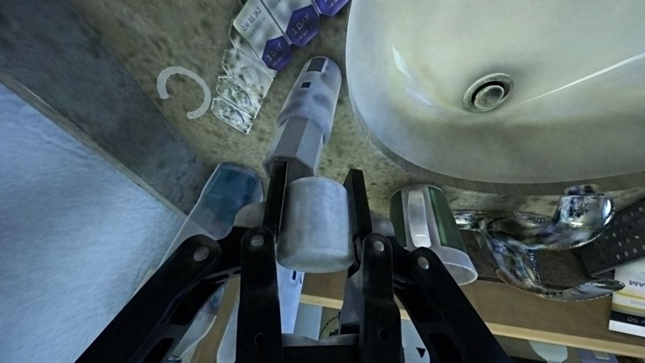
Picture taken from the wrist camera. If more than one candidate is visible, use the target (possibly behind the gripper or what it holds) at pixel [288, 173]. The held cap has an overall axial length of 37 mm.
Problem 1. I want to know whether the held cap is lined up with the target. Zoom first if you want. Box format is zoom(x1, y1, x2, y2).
zoom(210, 90, 420, 300)
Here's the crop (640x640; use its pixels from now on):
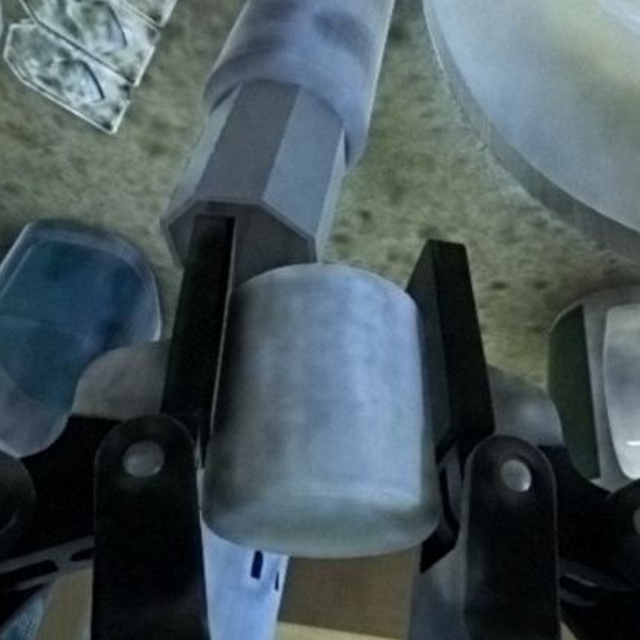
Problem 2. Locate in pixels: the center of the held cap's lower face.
[322, 318]
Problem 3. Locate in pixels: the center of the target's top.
[240, 253]
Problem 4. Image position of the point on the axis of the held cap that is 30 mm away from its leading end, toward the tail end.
[317, 486]
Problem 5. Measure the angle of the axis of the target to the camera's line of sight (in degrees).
52 deg
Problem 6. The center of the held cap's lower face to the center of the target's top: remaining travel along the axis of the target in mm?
8 mm
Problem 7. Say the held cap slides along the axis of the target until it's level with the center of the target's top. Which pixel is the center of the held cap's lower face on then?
[329, 285]
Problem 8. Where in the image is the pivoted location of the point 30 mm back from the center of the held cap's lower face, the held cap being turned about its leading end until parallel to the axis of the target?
[287, 482]
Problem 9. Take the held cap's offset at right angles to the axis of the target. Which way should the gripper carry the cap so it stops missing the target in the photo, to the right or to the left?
It should carry it to the left.
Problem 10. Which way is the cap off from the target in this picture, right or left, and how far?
Right, 17 mm
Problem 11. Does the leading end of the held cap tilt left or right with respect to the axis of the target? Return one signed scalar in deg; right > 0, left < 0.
-9
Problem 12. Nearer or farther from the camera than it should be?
farther
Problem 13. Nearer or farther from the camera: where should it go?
nearer
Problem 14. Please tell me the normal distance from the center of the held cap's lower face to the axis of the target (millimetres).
17 mm
